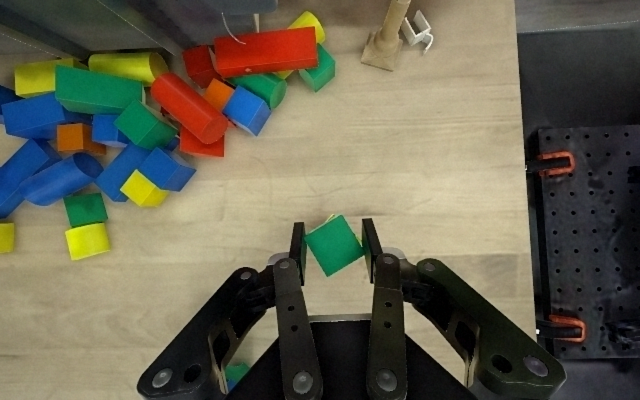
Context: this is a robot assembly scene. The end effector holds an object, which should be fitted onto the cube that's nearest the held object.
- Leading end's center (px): (333, 240)
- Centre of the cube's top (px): (335, 241)
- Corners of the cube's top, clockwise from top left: (333, 214), (362, 241), (336, 269), (307, 241)
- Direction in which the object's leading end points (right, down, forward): [0.04, 0.04, 1.00]
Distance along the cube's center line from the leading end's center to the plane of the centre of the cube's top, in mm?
Can't tell exactly from nearly end-on: about 0 to 15 mm. A side view would help.
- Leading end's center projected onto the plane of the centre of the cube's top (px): (333, 239)
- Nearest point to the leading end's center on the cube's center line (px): (335, 242)
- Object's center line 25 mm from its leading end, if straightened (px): (334, 244)
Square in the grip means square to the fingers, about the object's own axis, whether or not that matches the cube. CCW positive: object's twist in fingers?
+28°
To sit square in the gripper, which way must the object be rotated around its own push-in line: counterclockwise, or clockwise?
It must be rotated clockwise, by 28 degrees.
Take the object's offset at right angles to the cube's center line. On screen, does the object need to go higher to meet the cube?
No
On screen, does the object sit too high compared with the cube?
Yes
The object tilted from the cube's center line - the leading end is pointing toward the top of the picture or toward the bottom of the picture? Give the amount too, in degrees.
0°
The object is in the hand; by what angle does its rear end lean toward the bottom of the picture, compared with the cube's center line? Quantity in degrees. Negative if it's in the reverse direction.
0
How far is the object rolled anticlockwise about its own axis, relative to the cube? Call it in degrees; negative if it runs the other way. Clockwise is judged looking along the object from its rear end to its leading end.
-16
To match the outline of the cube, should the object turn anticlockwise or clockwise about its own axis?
Anticlockwise
